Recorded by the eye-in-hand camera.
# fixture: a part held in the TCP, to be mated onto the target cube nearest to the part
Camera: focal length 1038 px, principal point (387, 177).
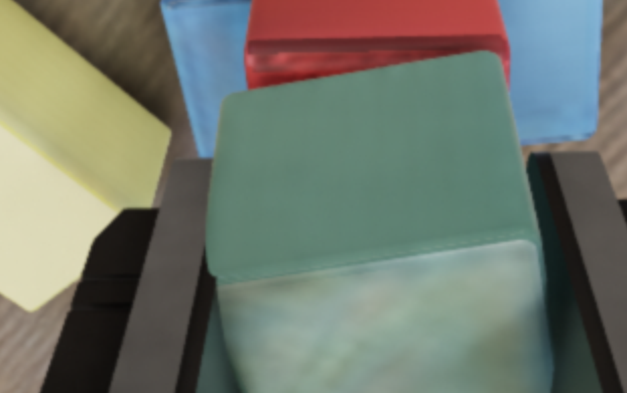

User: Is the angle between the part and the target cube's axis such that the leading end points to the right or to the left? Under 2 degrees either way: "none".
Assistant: none
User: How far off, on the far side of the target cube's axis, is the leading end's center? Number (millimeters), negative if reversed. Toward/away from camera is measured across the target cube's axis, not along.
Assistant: 0.3
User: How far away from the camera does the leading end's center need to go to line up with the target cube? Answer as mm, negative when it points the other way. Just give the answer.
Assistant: -0.3
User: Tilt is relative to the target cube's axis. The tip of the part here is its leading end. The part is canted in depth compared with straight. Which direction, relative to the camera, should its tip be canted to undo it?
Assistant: Away from the camera
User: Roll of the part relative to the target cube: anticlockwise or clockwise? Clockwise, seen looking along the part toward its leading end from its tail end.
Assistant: anticlockwise
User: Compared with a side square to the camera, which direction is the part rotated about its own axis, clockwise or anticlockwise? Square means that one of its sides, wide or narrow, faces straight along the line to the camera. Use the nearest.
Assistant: anticlockwise
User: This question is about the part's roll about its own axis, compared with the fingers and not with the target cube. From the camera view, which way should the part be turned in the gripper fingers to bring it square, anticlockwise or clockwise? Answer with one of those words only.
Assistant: clockwise
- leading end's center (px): (382, 171)
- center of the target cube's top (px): (381, 162)
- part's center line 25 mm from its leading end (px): (389, 337)
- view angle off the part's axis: 40 degrees
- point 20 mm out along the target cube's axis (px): (385, 279)
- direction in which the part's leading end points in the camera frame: [-0.03, -0.64, 0.77]
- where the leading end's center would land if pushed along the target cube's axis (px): (382, 164)
